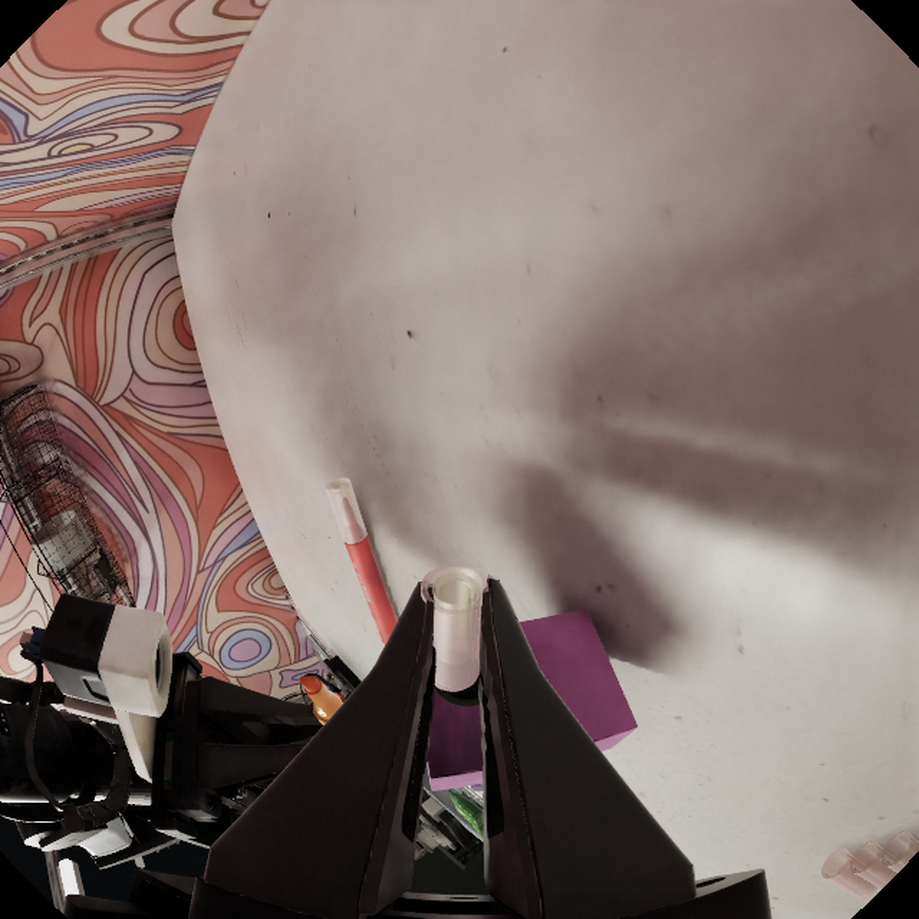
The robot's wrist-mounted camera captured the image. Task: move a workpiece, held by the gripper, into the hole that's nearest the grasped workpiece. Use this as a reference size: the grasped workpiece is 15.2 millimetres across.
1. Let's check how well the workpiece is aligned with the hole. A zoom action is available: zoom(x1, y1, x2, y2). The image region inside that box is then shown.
zoom(400, 560, 570, 730)
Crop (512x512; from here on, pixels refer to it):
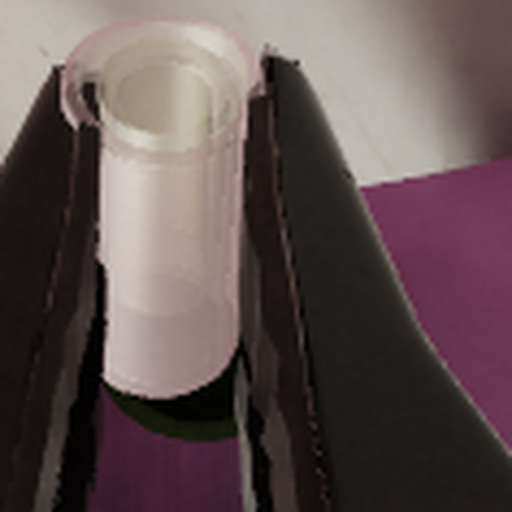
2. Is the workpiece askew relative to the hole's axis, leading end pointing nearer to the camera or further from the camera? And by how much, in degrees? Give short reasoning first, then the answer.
If it were straight, the workpiece would be seen about 25° from end-on
It's seen about 30° from end-on
Its tail end leans 30 - 25 = 5° further from the camera, so its leading end points nearer to the camera
So: 5° nearer
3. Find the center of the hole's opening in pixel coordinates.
[199, 346]
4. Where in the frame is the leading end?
[157, 329]
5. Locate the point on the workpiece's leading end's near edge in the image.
[149, 398]
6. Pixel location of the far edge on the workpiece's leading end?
[165, 264]
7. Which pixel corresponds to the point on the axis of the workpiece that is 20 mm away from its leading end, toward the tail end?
[160, 211]
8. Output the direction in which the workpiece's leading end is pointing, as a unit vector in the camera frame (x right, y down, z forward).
[-0.02, 0.86, 0.52]
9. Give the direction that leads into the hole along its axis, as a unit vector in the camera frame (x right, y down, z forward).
[-0.04, 0.81, 0.59]
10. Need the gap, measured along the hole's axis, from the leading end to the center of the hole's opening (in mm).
3.5
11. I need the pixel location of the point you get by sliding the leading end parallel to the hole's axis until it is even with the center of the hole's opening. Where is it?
[156, 344]
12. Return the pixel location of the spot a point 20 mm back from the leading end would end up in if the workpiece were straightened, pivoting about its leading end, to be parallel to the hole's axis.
[164, 228]
